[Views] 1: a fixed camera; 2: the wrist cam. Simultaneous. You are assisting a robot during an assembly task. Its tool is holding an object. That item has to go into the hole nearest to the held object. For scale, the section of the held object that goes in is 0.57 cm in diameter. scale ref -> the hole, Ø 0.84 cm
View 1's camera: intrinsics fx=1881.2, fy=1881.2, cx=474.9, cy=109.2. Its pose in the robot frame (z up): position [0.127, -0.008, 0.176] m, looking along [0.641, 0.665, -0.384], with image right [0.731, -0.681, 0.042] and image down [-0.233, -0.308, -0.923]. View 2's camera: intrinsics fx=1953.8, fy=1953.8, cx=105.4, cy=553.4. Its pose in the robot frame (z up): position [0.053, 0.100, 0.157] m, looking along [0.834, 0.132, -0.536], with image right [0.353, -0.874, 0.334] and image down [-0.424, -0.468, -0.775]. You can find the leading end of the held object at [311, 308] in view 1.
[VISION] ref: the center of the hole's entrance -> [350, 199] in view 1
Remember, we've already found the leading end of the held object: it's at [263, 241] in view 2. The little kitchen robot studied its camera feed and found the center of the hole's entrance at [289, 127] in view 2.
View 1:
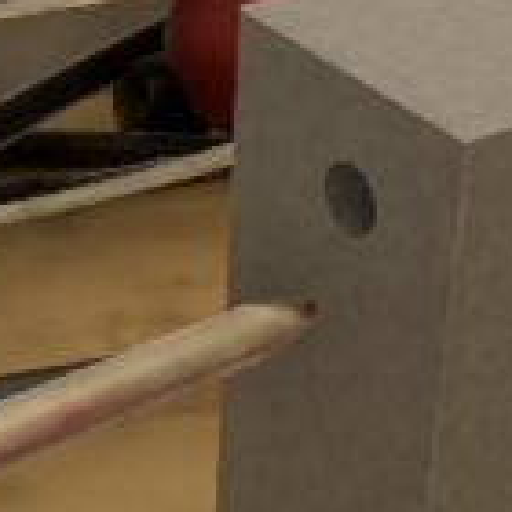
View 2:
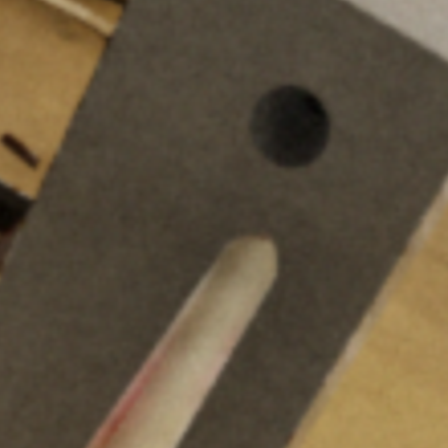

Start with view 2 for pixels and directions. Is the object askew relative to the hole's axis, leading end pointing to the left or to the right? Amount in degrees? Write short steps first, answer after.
Leading end at [263, 241]
30 mm back along its center line: [199, 343]
If it were straight, that would be at [166, 340]
The difference has a component of 33.0 px to the right
At about 10.94 px/mm, that's 33.0 / 10.94 = 3.0 mm
Its rear end leans asin(3.0 / 30) = 6° that way, so its leading end points to the left
Answer: left, 6°

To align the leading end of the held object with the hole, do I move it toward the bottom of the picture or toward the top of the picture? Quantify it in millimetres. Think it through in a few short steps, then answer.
Leading end at [263, 241], hole at [289, 127]
Gap along the axis ≈ 7.9 mm
Pushed straight in, it lands at [285, 219]
Its miss has a component of 91.8 px toward the bottom of the picture
Scale that way ≈ 9.55 px/mm
Offset = 91.8 / 9.55 = 9.6 mm
Answer: up, 9.6 mm
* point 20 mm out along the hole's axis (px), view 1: [194, 252]
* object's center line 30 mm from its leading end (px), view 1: [75, 406]
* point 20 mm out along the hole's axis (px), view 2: [230, 179]
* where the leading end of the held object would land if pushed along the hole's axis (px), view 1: [369, 286]
